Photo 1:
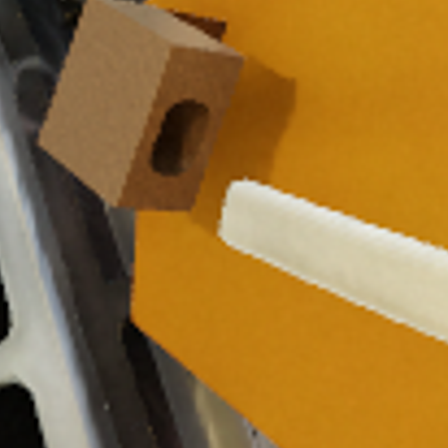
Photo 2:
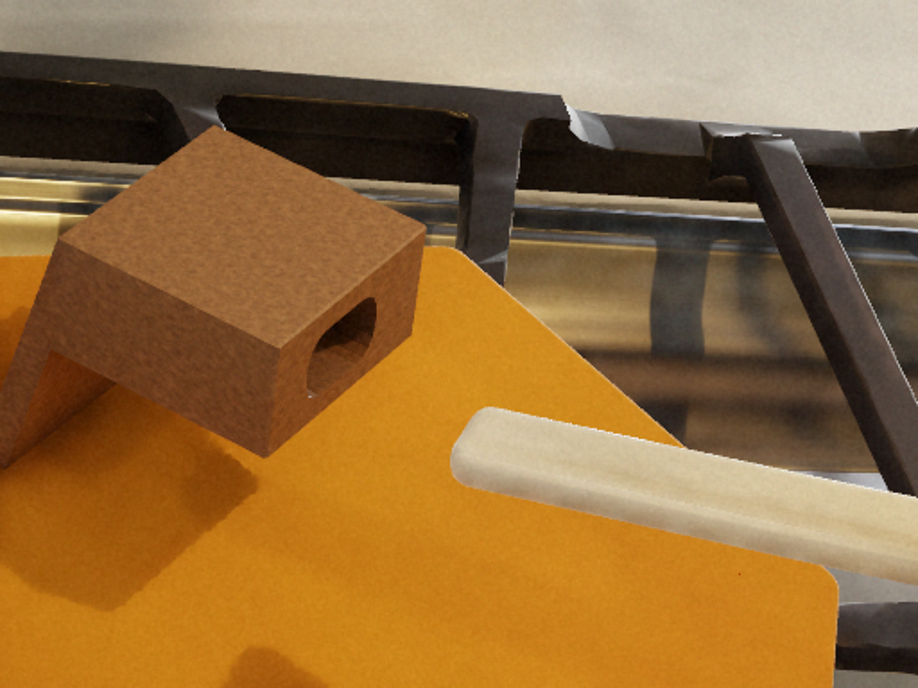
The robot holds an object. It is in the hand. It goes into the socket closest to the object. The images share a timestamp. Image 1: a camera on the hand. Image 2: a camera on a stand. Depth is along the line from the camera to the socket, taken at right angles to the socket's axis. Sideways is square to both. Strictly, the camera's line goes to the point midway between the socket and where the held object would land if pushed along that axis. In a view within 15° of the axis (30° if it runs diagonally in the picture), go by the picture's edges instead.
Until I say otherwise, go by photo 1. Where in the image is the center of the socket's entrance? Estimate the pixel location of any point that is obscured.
(180, 138)
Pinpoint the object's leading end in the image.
(233, 209)
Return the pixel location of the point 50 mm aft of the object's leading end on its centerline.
(359, 258)
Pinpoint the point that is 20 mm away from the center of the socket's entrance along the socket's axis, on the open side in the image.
(224, 168)
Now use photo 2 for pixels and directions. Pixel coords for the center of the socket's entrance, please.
(341, 347)
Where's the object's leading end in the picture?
(460, 442)
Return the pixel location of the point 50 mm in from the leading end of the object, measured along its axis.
(766, 512)
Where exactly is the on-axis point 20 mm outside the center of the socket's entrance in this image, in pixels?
(445, 398)
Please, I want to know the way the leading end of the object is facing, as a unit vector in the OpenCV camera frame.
[-0.94, -0.21, 0.28]
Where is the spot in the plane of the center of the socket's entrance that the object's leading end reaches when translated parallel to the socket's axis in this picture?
(316, 370)
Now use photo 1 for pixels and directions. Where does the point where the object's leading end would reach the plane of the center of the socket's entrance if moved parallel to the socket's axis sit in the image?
(172, 165)
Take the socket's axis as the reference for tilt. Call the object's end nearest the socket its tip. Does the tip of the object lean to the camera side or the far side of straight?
It leans to the far side, by 11°.
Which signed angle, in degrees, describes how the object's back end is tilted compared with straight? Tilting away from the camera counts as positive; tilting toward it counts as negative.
-11°
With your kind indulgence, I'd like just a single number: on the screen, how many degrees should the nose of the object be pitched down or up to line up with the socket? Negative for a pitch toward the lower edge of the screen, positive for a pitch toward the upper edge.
+8°
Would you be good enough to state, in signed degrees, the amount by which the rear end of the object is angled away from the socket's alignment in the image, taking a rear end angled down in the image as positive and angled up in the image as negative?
-8°
